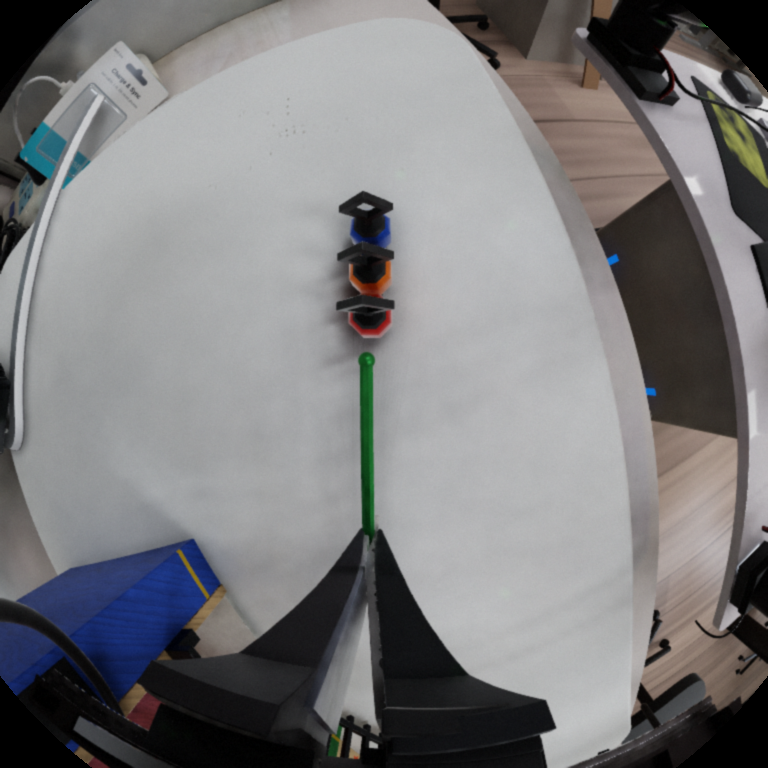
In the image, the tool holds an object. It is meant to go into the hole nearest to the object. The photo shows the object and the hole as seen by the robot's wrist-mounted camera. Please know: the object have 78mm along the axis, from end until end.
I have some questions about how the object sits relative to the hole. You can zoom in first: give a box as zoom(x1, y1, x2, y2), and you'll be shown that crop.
zoom(210, 200, 470, 460)
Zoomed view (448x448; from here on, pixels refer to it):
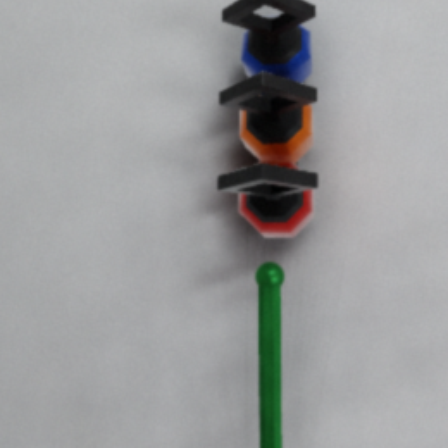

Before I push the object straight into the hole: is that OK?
No. Swing the object's rear end 3.1° away from the camera, pivoting on its leading end. Shift the object 3 mm away from the camera. Then slide it straight in.

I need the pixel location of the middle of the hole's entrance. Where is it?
(267, 102)

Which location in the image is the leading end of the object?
(269, 261)

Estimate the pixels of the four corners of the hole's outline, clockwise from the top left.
(237, 104), (264, 92), (298, 101), (270, 112)

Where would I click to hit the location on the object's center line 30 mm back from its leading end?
(271, 427)

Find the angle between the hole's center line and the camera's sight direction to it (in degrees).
70.6°

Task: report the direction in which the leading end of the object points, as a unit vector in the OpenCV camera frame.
[-0.01, -1.00, 0.02]

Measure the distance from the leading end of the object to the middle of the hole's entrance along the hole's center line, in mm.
31 mm

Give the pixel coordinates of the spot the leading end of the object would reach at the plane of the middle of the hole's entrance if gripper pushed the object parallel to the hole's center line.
(269, 97)

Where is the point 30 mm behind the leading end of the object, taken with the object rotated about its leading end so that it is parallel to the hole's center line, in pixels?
(271, 425)

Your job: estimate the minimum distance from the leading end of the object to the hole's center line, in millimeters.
3 mm
